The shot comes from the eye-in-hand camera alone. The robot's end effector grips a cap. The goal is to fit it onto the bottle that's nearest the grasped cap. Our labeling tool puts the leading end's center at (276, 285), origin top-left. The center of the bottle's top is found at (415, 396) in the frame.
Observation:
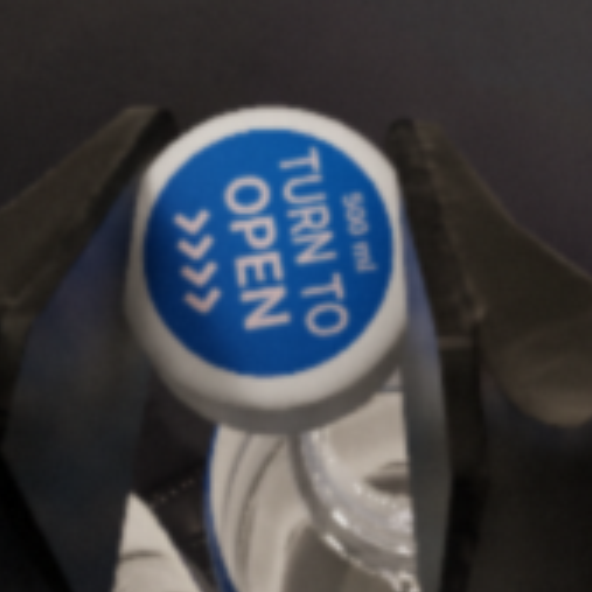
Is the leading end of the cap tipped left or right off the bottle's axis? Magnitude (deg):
1° left
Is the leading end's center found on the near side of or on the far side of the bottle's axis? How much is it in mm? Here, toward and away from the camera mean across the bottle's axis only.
10.9 mm to the far side
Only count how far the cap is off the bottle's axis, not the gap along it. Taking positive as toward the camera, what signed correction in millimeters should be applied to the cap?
+10.9 mm
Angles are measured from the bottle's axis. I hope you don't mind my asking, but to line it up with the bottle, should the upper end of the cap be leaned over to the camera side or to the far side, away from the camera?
Far side
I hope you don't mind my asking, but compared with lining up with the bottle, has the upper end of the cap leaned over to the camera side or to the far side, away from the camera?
Camera side
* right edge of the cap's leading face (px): (418, 266)
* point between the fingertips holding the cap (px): (278, 101)
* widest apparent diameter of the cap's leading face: 288 px
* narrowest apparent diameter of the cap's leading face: 282 px
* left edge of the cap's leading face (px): (134, 304)
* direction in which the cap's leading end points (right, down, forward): [0.04, 0.43, 0.90]
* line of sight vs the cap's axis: 13°
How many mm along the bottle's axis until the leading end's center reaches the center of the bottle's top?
Unclear from nearly end-on: probably 0 to 15 mm. A side view would settle it.
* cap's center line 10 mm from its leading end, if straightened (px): (268, 252)
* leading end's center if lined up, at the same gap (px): (415, 367)
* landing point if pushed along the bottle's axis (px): (285, 318)
